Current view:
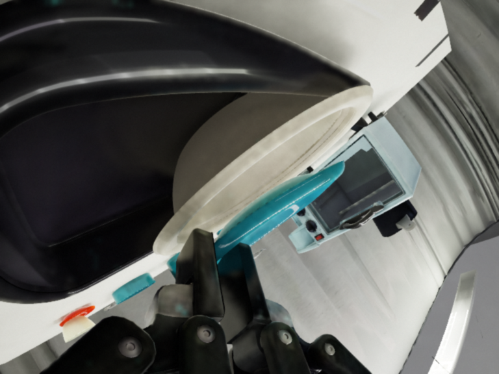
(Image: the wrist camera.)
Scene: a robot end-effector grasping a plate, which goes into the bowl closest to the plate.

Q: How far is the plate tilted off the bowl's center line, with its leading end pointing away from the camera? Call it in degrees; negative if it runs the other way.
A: 6
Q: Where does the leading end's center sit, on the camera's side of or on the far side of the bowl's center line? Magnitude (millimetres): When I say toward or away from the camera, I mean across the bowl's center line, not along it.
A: Unclear from this view: probably between 22.0 mm to the camera's side and 1.0 mm to the camera's side. I'd look again from closer, or from another side.
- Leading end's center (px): (260, 208)
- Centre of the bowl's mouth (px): (272, 182)
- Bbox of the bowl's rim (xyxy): [174, 103, 363, 248]
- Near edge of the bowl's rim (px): (266, 156)
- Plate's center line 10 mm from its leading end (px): (270, 222)
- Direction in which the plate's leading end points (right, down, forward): [-0.57, -0.78, 0.26]
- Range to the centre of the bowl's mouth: 14.6 cm
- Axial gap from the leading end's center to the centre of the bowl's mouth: 8.9 mm
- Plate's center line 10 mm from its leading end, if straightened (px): (271, 222)
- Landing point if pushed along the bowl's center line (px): (251, 195)
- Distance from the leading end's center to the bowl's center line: 19.6 mm
